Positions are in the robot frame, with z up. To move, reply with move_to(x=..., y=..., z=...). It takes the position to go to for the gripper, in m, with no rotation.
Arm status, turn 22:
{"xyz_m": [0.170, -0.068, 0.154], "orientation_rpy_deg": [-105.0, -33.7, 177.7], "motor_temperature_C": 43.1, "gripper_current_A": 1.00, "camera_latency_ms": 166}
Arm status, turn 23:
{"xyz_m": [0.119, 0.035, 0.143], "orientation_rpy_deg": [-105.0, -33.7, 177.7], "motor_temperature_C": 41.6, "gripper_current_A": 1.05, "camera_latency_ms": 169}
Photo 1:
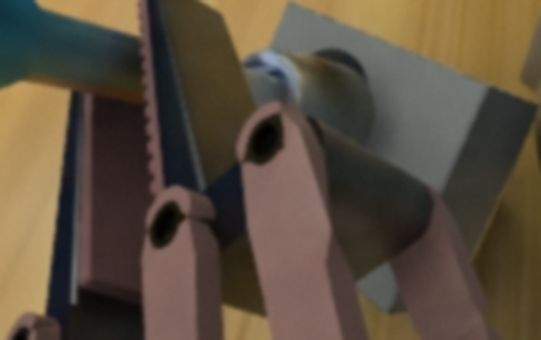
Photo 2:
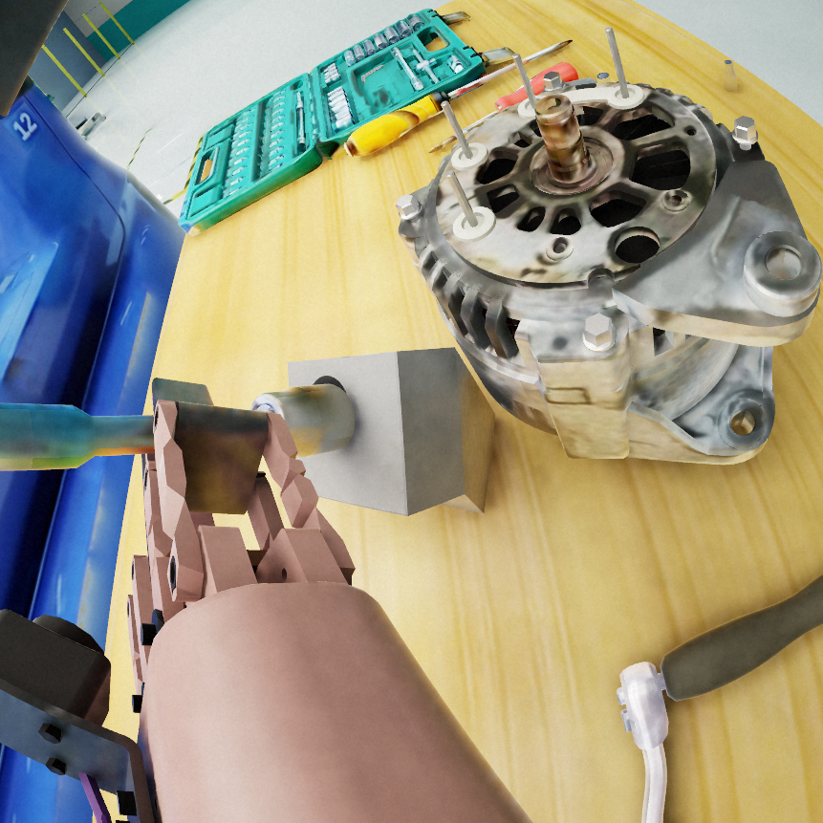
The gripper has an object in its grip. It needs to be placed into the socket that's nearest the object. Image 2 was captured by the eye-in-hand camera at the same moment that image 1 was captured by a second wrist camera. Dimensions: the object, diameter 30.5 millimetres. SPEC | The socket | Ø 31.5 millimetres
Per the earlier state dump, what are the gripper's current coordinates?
[0.119, 0.035, 0.143]

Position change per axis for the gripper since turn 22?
[-0.051, 0.103, -0.011]
